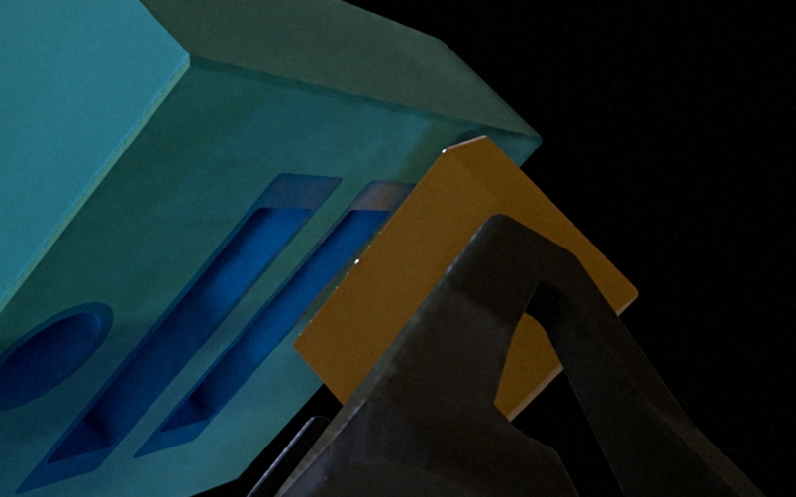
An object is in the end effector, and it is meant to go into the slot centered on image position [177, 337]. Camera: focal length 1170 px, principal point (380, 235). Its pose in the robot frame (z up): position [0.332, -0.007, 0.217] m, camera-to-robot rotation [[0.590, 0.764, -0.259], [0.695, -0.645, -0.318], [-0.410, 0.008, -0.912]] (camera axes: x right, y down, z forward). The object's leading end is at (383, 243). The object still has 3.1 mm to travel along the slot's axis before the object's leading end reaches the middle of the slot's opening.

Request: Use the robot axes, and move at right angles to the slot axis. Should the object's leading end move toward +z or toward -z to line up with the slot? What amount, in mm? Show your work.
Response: Move to the right ≈ -32.5 mm, along [-0.09, 0.92, -0.39]
Move further from the camera ≈ -23.0 mm, along [0.04, -0.39, -0.92]
z: -32.5 × -0.39 + -23.0 × -0.92 = 33.8 mm
Final answer: +z, 33.8 mm
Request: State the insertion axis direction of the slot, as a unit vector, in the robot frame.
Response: [-1.00, -0.10, 0.00]
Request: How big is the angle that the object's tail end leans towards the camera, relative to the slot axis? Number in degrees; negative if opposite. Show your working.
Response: Leading end at (383, 243)
30 mm back along its center line: (509, 381)
If it were straight, that would be at (511, 379)
The difference has a component of 1.5 px further from the camera
At about 1.01 px/mm, that's 1.5 / 1.01 = 1.5 mm
Its tail end leans asin(1.5 / 30) = 3° that way, so its leading end points nearer to the camera
Final answer: -3
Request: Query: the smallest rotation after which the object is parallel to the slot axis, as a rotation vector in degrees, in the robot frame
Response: [0, -2, 2]
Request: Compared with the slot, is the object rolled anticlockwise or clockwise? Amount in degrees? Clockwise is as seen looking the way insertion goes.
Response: anticlockwise, 16 degrees
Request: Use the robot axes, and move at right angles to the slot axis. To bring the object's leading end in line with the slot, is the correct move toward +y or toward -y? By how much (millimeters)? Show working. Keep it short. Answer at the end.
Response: Move to the right ≈ -32.5 mm, along [-0.09, 0.92, -0.39]
Move further from the camera ≈ -23.0 mm, along [0.04, -0.39, -0.92]
y: -32.5 × 0.92 + -23.0 × -0.39 = -20.9 mm
Final answer: -y, 20.9 mm
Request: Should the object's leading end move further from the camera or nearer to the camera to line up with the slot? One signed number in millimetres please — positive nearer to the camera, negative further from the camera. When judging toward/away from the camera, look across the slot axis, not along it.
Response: 23.0
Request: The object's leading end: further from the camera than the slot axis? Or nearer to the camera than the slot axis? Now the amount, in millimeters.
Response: further, 23.0 mm
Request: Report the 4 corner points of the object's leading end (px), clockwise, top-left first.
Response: (445, 146), (487, 132), (333, 323), (289, 345)
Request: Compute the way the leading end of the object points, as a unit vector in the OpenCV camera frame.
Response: [-0.65, -0.72, 0.24]
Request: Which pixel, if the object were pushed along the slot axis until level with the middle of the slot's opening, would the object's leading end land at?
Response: (371, 230)
